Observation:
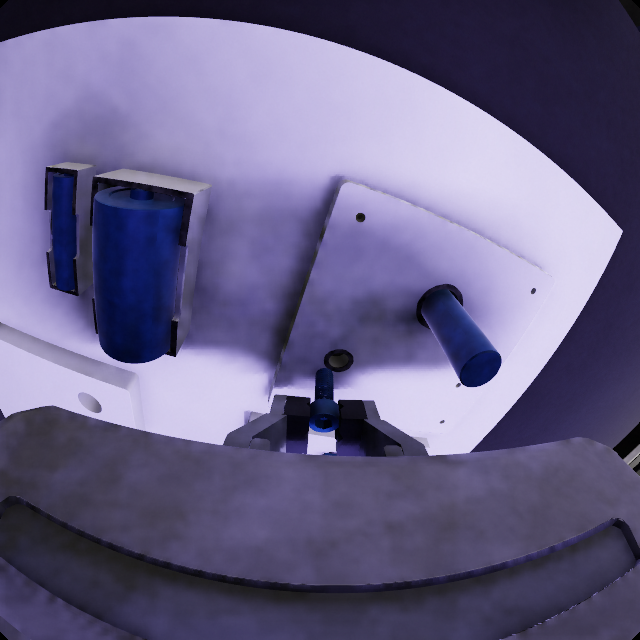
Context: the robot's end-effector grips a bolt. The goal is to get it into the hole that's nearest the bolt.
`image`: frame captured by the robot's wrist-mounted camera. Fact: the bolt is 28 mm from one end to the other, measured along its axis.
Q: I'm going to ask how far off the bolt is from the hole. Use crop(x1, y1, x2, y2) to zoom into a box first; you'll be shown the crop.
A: crop(250, 310, 370, 430)
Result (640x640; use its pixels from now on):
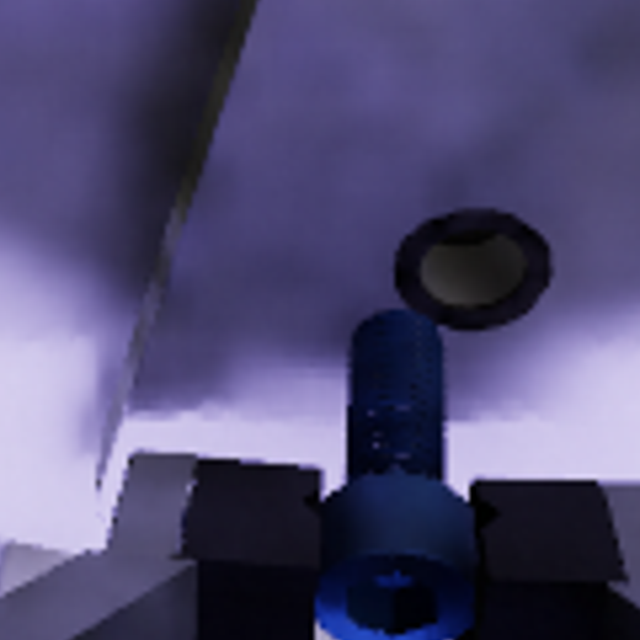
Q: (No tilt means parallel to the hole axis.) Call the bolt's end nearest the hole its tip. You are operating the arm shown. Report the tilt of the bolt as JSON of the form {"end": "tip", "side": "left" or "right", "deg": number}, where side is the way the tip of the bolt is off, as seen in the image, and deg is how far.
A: {"end": "tip", "side": "right", "deg": 4}
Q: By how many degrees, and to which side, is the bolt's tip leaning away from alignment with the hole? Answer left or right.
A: 4 degrees, right
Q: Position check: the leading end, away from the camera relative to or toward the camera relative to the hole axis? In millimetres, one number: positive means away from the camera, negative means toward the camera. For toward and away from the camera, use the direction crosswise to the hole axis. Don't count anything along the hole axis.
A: 6.5
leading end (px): (397, 344)
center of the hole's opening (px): (473, 271)
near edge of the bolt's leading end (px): (392, 309)
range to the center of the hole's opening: 13.5 cm
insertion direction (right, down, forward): [-0.04, -0.53, 0.85]
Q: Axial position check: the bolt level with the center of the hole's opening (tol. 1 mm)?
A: yes
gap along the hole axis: 0.6 mm
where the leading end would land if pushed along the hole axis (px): (396, 339)
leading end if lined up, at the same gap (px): (474, 276)
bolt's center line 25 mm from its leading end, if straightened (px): (415, 571)
